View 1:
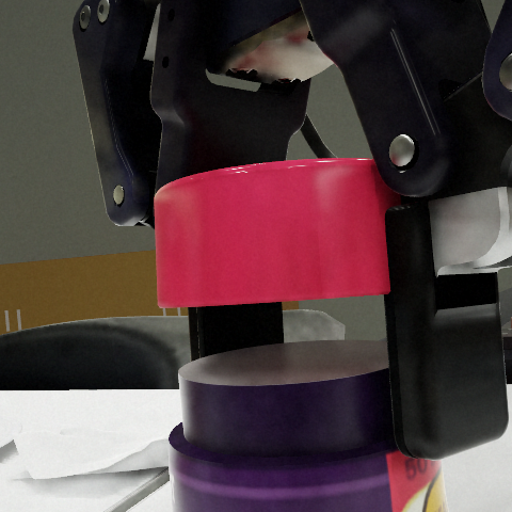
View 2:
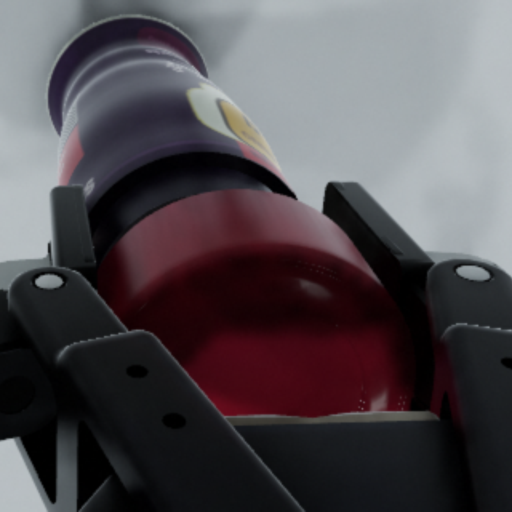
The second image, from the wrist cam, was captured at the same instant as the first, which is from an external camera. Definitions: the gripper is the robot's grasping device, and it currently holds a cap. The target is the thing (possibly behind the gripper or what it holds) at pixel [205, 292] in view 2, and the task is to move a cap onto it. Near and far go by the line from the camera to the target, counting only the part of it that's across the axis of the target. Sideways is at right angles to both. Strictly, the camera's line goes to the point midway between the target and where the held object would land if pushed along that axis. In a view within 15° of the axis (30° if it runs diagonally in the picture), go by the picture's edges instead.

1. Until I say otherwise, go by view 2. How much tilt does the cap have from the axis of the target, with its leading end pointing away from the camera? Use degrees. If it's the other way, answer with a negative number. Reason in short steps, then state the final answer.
Leading end at (227, 321)
20 mm back along its center line: (255, 392)
If it were straight, that would be at (259, 399)
The difference has a component of 7.5 px closer to the camera
At about 5.12 px/mm, that's 7.5 / 5.12 = 1.5 mm
Its rear end leans asin(1.5 / 20) = 4° that way, so its leading end points farther from the camera
Final answer: 4
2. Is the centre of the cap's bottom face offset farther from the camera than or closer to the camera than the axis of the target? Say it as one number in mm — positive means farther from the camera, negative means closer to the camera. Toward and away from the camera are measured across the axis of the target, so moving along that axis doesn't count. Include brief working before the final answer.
View 2: leading end at (227, 321), target at (205, 292)
View 1: leading end at (299, 298), target at (294, 359)
Let g be the gap along the axis, d the offset away from view 2's camera, and s the offset to the right in view 2
s ≈ 1.8 mm
In view 2 it looks 5.9 mm out along the axis: 0.59 g + 0.81 d - 0.01 s = 5.9
In view 1 it looks 10.7 mm out along the axis: 0.99 g - 0.15 d - 0.07 s = 10.7
Solving: g = 10.8 mm, d = -0.6 mm
Final answer: -0.6
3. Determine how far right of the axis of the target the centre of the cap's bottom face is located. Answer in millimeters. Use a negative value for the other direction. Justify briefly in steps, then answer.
Leading end at (227, 321), target at (205, 292)
Gap along the axis ≈ 10.9 mm
Pushed straight on, it lands at (213, 287)
Its miss has a component of 9.9 px right
Scale that way ≈ 5.38 px/mm
Offset = 9.9 / 5.38 = 1.8 mm
Final answer: 1.8
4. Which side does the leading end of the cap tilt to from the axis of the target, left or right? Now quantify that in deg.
Right, 1°
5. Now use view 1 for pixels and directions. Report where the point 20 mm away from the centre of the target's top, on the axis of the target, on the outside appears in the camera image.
(284, 248)
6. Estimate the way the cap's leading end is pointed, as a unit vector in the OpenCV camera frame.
[0.07, 1.00, -0.06]
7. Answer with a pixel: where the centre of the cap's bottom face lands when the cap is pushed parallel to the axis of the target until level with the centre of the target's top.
(305, 358)
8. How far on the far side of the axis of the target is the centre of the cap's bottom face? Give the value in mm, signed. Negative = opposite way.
-0.3
